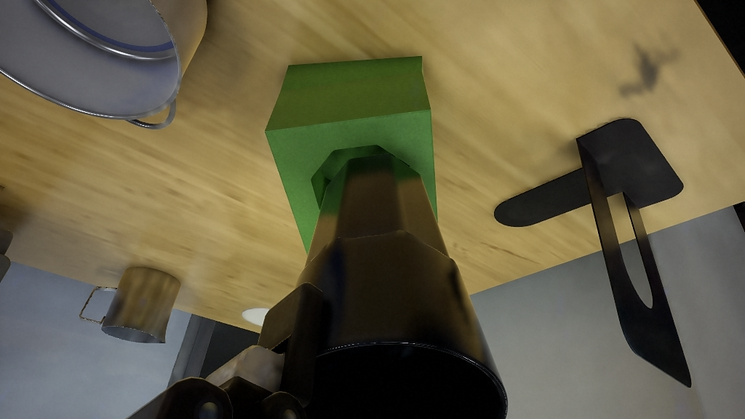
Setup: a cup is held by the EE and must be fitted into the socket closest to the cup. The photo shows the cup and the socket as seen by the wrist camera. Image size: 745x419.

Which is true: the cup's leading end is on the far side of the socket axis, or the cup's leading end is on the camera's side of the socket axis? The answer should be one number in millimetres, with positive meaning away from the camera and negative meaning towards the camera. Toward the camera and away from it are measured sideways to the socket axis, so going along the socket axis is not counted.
-7

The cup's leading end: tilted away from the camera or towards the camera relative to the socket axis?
away

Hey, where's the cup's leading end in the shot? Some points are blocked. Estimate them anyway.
(375, 195)

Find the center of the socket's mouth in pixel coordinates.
(363, 189)

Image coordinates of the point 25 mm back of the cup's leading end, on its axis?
(376, 222)

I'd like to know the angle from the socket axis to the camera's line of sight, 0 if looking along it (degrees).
37

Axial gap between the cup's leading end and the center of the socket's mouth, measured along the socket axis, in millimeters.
15 mm

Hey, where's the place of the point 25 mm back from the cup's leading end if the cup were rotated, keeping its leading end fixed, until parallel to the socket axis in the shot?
(376, 225)

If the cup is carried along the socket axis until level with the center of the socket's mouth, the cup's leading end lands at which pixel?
(375, 180)
